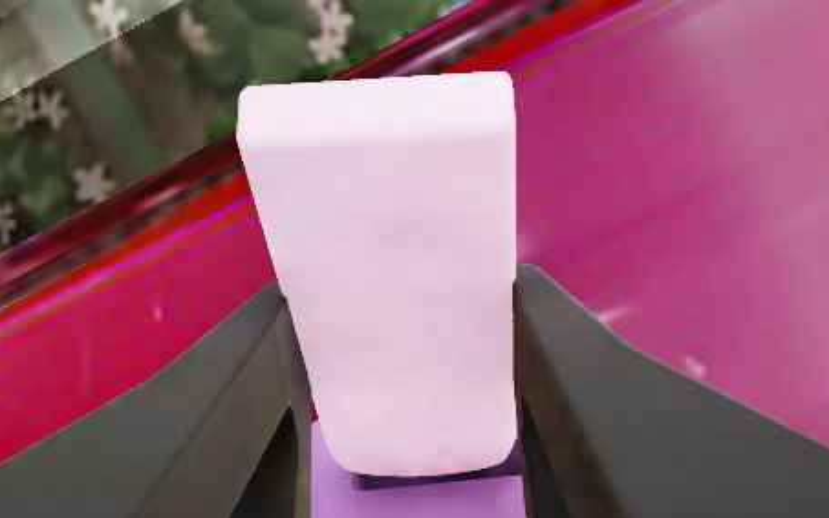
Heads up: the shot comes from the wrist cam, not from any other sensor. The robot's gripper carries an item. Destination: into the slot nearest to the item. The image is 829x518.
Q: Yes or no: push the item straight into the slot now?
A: No. Tilt the item's rear end 25° to the far side, pivoting on its leading end. Move the item 2 mm right and 1 mm to the near side. Then guide it straight in.
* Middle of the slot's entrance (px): (443, 464)
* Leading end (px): (425, 456)
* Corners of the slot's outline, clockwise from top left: (353, 455), (534, 436), (538, 473), (350, 492)
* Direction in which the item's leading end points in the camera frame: [0.06, 0.51, 0.86]
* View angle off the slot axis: 51°
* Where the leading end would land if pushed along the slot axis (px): (426, 464)
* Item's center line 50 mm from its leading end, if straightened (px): (363, 96)
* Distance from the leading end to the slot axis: 2 mm
